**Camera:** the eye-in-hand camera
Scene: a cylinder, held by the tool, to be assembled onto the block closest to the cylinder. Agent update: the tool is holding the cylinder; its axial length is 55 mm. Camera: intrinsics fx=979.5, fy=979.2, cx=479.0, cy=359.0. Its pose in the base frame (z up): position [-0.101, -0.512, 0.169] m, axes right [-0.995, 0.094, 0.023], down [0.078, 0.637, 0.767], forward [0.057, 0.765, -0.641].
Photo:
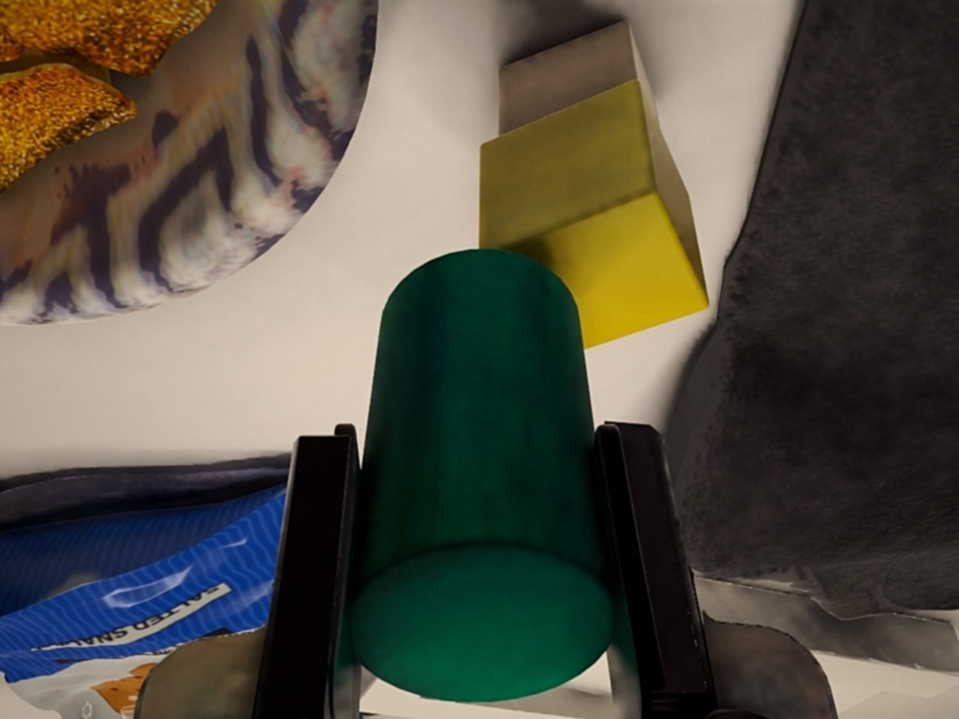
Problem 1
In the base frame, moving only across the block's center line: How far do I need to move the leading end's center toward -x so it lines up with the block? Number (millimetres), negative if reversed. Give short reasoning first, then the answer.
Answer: Move to the right ≈ 19.0 mm, along [-1.00, -0.01, 0.00]
Move further from the camera ≈ 3.3 mm, along [-0.01, 1.00, 0.00]
x: 19.0 × -1.0 + 3.3 × -0.01 = -19.0 mm
Answer: +19.0
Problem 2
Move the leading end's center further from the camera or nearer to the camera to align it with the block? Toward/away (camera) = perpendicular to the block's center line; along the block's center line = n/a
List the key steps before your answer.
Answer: Leading end at (479, 328), block at (597, 285)
Gap along the axis ≈ 10.1 mm
Pushed straight on, it lands at (478, 281)
Its miss has a component of 14.3 px nearer to the camera
Scale that way ≈ 4.33 px/mm
Offset = 14.3 / 4.33 = 3.3 mm
Answer: Further
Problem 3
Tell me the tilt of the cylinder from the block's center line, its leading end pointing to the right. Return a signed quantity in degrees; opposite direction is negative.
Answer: -1
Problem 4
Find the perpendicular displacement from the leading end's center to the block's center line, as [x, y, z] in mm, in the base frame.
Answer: [-19.1, 3.1, 0.0]
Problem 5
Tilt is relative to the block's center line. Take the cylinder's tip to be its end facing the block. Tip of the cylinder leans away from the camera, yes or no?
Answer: Yes
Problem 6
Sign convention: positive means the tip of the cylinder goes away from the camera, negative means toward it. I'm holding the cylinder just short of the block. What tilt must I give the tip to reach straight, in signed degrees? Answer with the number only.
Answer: -10
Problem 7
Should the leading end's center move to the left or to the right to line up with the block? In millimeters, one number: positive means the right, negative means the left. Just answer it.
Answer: +19.0
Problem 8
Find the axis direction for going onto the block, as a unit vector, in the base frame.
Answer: [0.00, 0.00, -1.00]
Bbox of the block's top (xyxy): [475, 190, 711, 363]
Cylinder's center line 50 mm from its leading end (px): (486, 598)
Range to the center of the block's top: 16.0 cm
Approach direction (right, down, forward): [-0.02, -0.77, 0.64]
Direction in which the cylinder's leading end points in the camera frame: [-0.01, -0.64, 0.76]
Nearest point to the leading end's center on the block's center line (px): (604, 331)
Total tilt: 10 degrees
